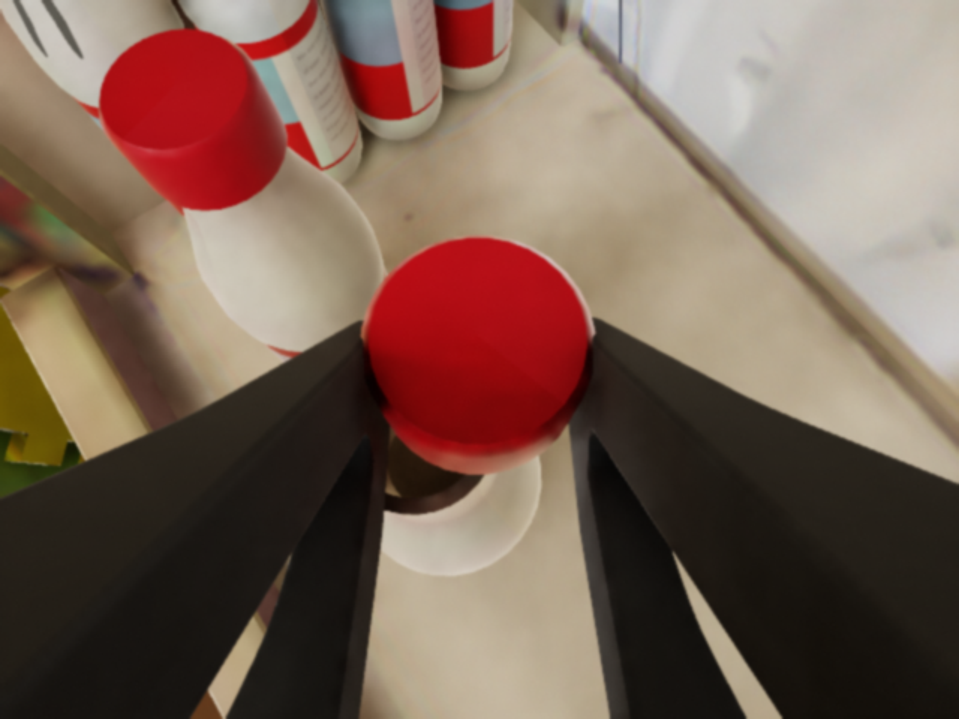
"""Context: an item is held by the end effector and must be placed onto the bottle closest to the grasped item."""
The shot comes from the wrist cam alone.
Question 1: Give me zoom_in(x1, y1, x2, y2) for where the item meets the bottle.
zoom_in(340, 140, 820, 620)
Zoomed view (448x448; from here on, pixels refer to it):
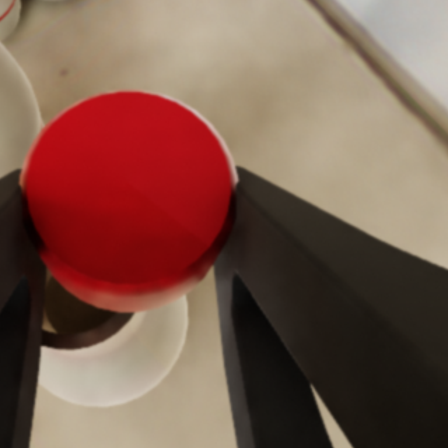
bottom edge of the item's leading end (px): (129, 313)
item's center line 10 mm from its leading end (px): (128, 195)
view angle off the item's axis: 15°
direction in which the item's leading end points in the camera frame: [0.00, 0.29, 0.96]
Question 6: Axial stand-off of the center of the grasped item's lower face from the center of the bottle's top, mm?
Hard to tell when looking along the axis: about 0 to 11 mm. A look from the side would settle it.
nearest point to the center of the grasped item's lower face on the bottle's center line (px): (67, 265)
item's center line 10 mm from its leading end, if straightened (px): (127, 194)
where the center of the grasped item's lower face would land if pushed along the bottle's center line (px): (129, 224)
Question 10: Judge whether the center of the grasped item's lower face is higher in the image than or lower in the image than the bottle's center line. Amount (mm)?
higher, 6.4 mm
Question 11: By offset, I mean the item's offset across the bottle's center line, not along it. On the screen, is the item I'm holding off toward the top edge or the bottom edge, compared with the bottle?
top
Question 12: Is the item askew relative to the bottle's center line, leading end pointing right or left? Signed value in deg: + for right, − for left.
-1
